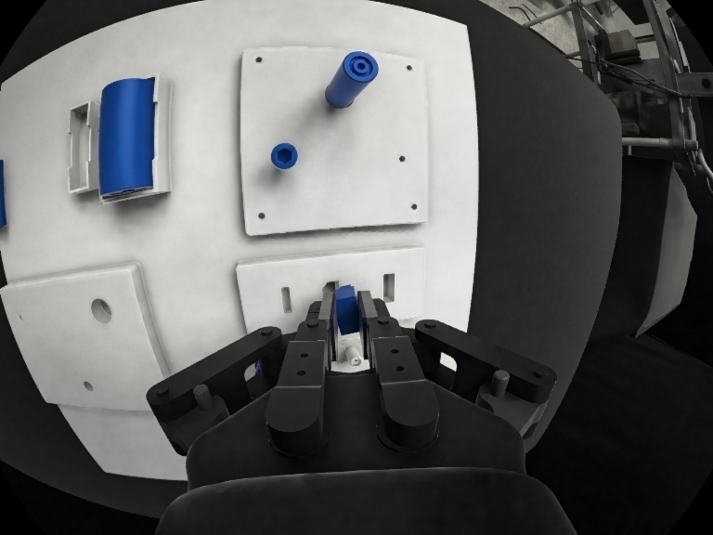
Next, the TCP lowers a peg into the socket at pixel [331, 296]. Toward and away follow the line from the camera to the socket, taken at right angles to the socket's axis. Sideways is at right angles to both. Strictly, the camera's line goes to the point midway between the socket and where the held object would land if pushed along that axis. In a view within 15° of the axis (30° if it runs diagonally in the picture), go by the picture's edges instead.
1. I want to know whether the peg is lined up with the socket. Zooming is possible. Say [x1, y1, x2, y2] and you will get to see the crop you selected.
[300, 240, 400, 340]
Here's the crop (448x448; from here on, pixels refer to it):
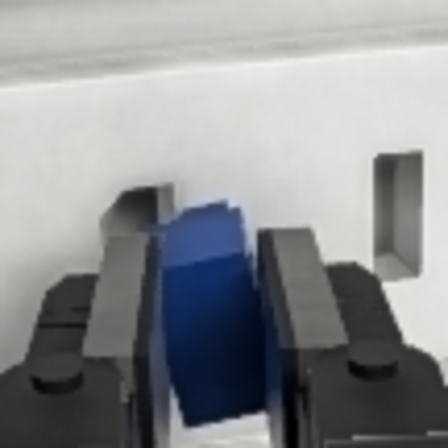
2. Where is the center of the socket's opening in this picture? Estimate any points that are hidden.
[139, 254]
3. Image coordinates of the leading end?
[210, 262]
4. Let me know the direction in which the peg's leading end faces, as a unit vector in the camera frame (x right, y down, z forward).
[-0.05, -0.27, 0.96]
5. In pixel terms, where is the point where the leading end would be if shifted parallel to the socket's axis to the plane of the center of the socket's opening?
[208, 258]
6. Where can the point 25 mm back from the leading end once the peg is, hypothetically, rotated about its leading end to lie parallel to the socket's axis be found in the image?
[263, 338]
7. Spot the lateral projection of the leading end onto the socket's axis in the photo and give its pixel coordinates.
[141, 258]
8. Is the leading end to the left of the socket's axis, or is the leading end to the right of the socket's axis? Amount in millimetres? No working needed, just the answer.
Right, 7.7 mm
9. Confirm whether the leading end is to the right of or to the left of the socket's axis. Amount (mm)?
Right, 7.7 mm
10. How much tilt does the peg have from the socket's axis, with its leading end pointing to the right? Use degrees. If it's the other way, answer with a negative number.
11.8
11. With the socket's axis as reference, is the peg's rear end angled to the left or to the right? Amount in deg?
Left, 11.8°
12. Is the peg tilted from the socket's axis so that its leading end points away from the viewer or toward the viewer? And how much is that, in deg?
Away, 6.6°
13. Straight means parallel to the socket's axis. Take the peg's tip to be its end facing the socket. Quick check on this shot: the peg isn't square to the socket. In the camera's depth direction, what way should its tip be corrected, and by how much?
Toward the camera, 6.6°
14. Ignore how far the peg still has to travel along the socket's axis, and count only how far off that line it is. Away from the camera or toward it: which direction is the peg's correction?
Toward the camera.
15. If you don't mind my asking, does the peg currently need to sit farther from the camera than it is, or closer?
closer
